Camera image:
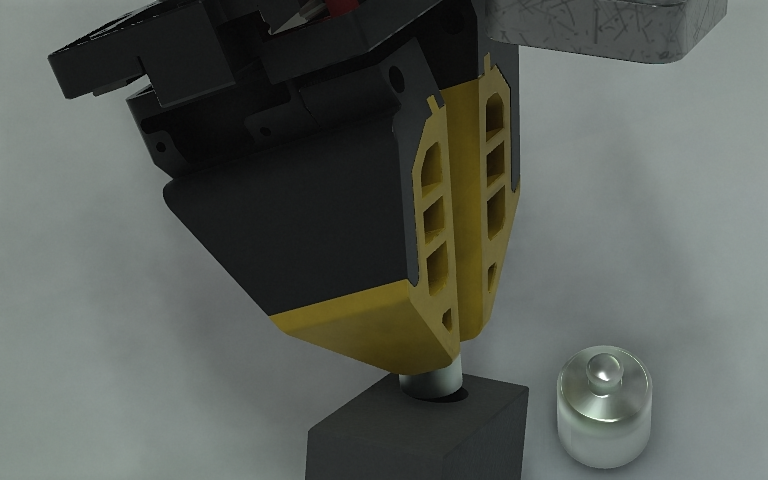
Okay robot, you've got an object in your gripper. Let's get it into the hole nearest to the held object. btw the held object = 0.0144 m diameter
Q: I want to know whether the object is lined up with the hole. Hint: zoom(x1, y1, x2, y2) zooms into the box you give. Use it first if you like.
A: zoom(370, 310, 490, 430)
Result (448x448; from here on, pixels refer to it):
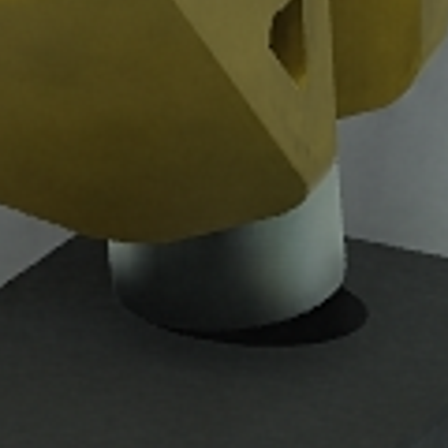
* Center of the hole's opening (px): (246, 304)
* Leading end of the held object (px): (230, 286)
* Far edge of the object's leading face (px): (232, 239)
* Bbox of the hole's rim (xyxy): [125, 264, 367, 346]
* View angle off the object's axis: 66°
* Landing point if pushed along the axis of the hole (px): (227, 317)
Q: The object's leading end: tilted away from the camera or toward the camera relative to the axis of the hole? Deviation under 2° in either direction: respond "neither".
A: Away
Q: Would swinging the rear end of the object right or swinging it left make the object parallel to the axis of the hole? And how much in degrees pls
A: Right, 9°
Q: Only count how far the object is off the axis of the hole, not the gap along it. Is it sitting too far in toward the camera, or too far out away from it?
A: Too far in toward the camera
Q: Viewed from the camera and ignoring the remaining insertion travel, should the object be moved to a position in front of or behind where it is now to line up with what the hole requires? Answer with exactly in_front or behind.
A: behind
